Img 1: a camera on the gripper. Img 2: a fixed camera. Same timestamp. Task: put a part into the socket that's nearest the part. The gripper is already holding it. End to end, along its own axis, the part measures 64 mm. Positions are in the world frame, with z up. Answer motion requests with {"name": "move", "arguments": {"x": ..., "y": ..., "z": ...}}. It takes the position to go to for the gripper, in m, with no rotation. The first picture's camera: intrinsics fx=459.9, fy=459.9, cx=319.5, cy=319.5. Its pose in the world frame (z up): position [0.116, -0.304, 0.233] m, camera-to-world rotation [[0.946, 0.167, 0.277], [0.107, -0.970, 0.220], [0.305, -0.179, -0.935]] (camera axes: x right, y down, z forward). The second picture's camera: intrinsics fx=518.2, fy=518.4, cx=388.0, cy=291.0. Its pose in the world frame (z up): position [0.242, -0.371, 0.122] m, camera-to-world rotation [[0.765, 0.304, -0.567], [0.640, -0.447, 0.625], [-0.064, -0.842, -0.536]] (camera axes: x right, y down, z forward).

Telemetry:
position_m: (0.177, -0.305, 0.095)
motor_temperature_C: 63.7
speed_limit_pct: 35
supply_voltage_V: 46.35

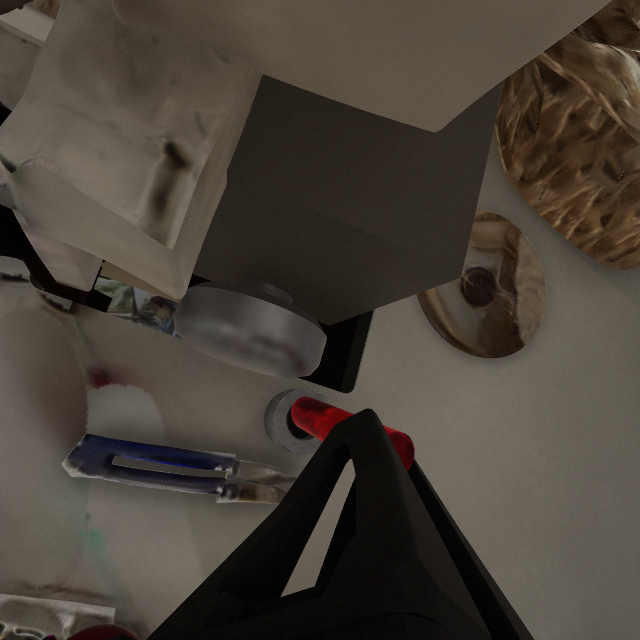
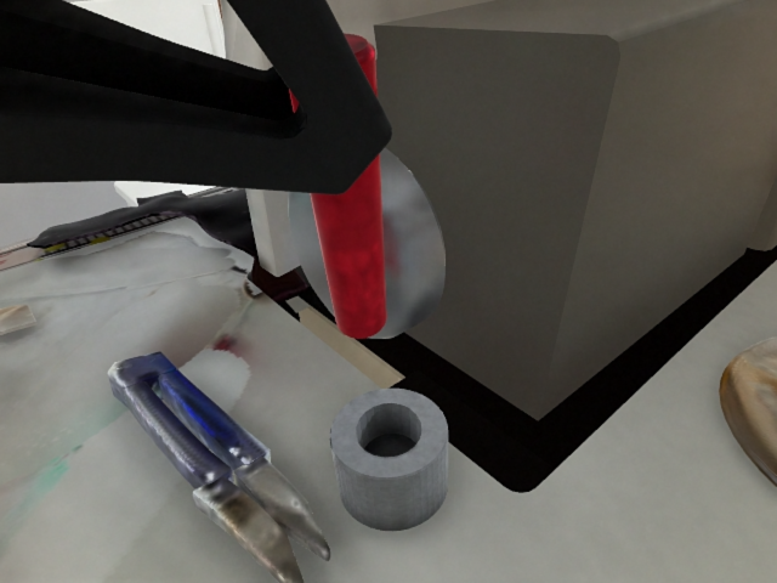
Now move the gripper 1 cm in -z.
{"name": "move", "arguments": {"x": 0.177, "y": -0.305, "z": 0.085}}
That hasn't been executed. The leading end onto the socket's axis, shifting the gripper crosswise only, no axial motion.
{"name": "move", "arguments": {"x": 0.186, "y": -0.308, "z": 0.095}}
